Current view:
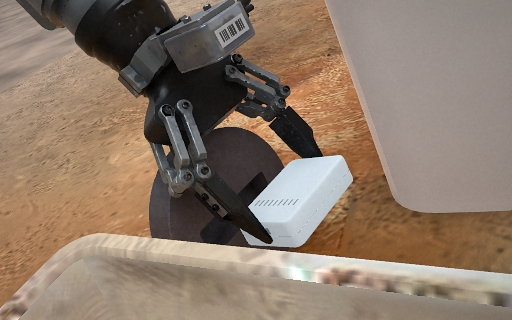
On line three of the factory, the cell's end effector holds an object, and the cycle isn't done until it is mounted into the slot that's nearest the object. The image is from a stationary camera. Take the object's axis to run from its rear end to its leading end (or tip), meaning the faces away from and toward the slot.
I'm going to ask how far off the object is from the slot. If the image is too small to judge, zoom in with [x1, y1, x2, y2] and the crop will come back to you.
[160, 90, 370, 300]
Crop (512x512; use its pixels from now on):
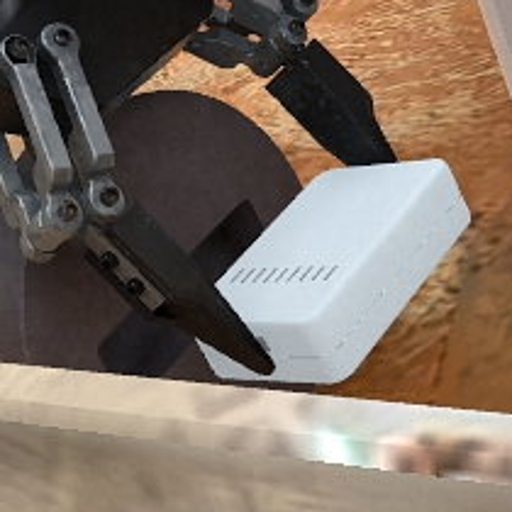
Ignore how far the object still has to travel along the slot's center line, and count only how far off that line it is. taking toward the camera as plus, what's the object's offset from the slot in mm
-10.3 mm
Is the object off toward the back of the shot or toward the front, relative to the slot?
Toward the back
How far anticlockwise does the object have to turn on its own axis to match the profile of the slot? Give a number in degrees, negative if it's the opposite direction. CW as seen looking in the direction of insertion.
-1
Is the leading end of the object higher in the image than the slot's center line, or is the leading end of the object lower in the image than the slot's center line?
Higher
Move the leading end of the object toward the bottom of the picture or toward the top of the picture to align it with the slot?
Down
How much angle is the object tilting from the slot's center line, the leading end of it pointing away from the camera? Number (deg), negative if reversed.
0
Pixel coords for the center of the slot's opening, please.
(191, 297)
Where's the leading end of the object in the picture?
(268, 268)
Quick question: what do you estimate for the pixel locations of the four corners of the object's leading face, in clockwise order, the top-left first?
(317, 171), (344, 225), (213, 375), (180, 317)
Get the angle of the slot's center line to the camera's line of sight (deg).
43°
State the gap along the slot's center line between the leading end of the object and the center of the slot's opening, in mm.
23.9 mm
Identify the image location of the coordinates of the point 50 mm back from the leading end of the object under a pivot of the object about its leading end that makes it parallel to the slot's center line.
(396, 262)
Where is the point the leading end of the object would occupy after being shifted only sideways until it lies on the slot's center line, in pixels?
(245, 296)
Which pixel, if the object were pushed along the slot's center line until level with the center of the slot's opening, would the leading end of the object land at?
(214, 271)
